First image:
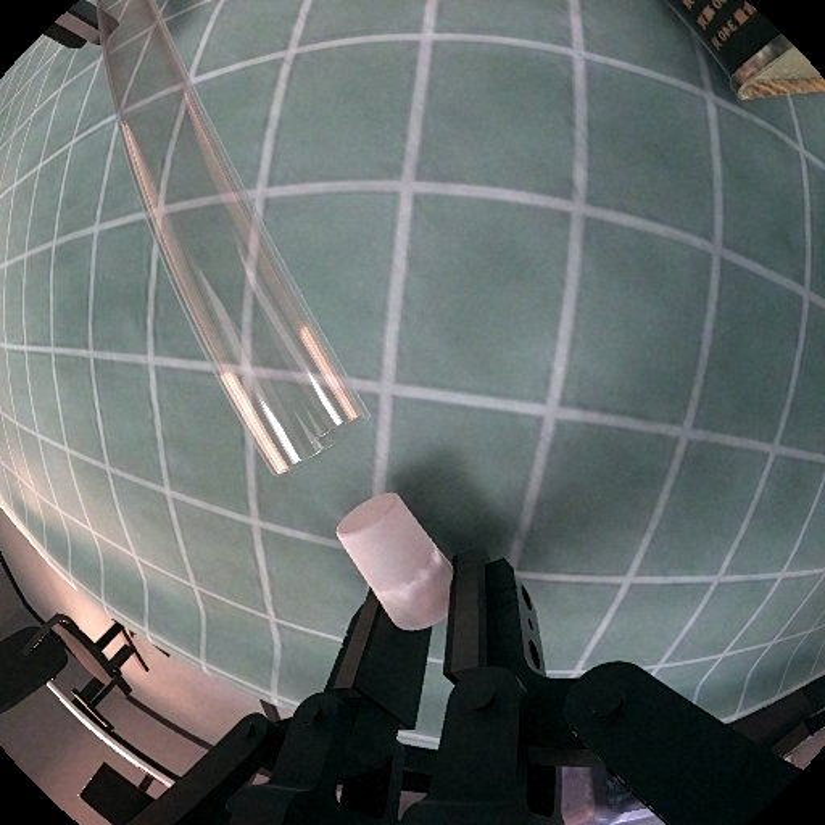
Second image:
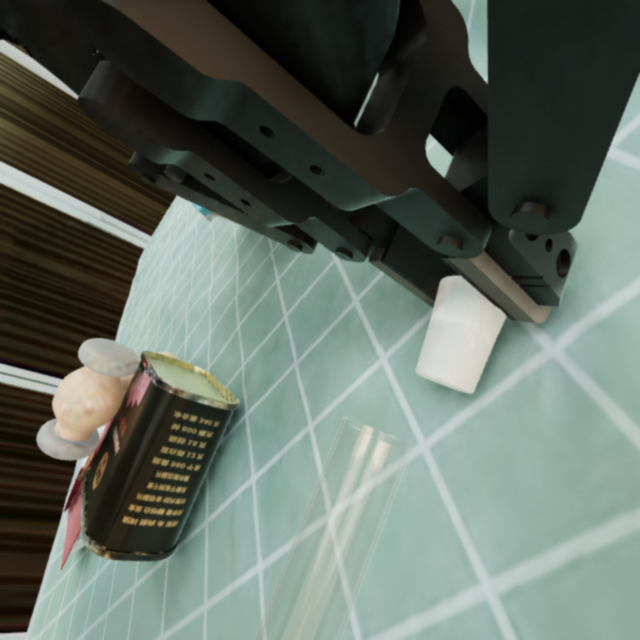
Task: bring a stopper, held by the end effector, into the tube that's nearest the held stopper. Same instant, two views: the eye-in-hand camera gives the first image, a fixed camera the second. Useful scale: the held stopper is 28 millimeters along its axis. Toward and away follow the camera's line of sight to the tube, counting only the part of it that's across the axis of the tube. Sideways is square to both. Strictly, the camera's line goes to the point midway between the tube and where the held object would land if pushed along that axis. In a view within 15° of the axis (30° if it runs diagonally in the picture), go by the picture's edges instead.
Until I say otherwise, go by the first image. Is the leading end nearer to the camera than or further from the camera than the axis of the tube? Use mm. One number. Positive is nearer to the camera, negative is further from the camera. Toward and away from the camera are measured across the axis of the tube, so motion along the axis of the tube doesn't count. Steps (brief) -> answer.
The first image: leading end at (365, 512), tube at (321, 445)
The second image: leading end at (443, 383), tube at (377, 431)
Let g be the gap along the axis, d the offset away from the first image's camera, and s the offset to the right in the first image
s ≈ 0.1 mm
In the first image it looks 17.2 mm out along the axis: 0.99 g - 0.12 d = 17.2
In the second image it looks 11.6 mm across the axis (right is positive): 0.96 d - 0.27 s = 11.6
Solving: g = 18.8 mm, d = 12.1 mm
Answer: -12.1
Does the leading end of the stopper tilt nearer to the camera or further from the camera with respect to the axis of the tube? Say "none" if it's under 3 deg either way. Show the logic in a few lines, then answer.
Leading end at (365, 512)
20 mm back along its center line: (412, 578)
If it were straight, that would be at (411, 578)
The difference has a component of 0.8 px nearer to the camera
At about 2.2 px/mm, that's 0.8 / 2.2 = 0.4 mm
Its back end leans asin(0.4 / 20) = 1° that way, so its leading end points further from the camera
Answer: none
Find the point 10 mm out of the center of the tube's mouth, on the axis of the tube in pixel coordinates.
(351, 492)
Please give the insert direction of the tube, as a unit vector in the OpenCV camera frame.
[-0.49, -0.86, -0.16]
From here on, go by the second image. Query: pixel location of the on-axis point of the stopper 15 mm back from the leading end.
(461, 332)
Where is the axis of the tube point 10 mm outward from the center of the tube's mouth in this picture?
(391, 396)
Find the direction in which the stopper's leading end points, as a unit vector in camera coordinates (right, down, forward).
[-0.37, 0.92, -0.10]
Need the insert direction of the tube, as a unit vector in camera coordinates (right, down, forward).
[-0.38, 0.92, -0.10]
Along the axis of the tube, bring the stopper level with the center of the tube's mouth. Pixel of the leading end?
(418, 448)
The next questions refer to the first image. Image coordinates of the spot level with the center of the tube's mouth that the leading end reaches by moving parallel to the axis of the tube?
(318, 438)
